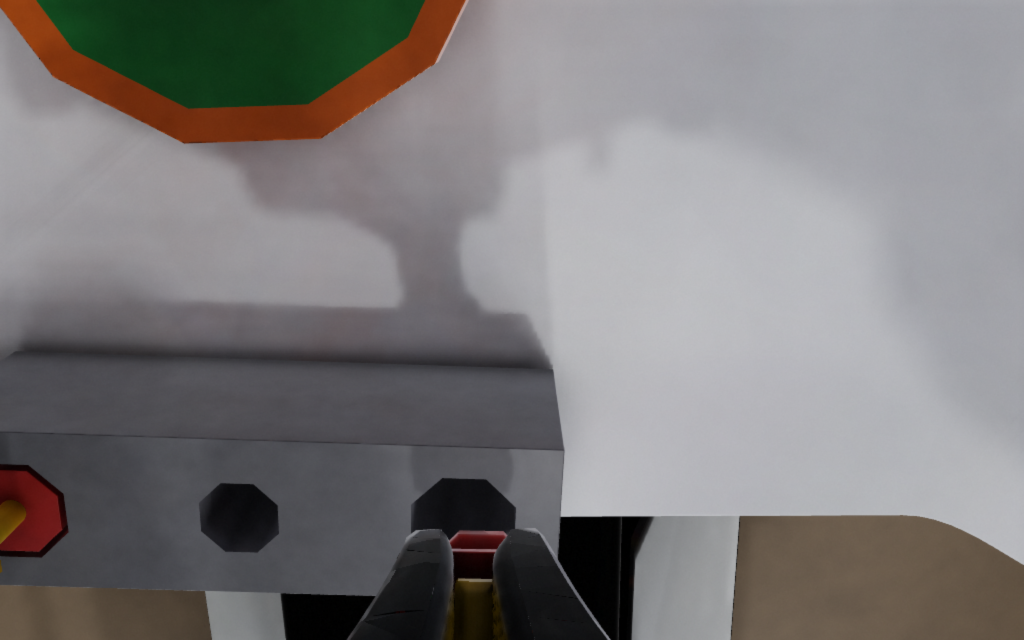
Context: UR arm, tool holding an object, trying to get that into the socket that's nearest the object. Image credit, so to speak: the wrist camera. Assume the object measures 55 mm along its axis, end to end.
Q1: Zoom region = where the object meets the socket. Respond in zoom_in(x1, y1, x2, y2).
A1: zoom_in(360, 360, 640, 640)
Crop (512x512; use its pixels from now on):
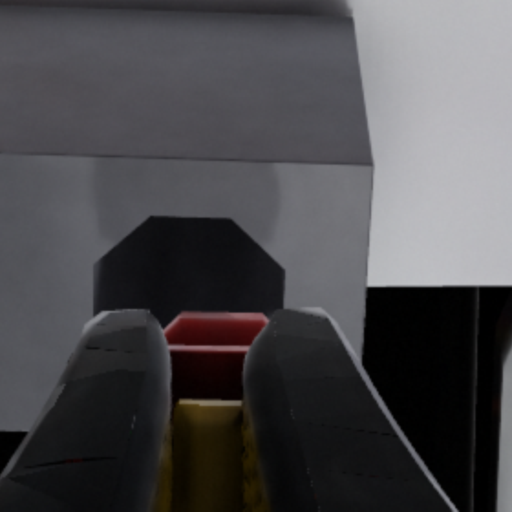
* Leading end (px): [220, 410]
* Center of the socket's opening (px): [188, 302]
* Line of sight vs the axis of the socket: 31 deg
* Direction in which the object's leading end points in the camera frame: [-0.02, 0.16, 0.99]
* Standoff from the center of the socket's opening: 24.1 mm
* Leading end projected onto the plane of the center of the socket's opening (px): [225, 282]
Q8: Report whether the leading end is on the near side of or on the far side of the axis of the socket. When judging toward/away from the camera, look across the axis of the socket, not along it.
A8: Near side
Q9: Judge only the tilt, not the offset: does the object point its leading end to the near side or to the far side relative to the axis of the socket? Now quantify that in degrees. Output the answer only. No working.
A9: 28 deg to the far side
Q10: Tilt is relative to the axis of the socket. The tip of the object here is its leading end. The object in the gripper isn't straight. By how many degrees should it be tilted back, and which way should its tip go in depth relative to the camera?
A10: 28°, tip toward the camera
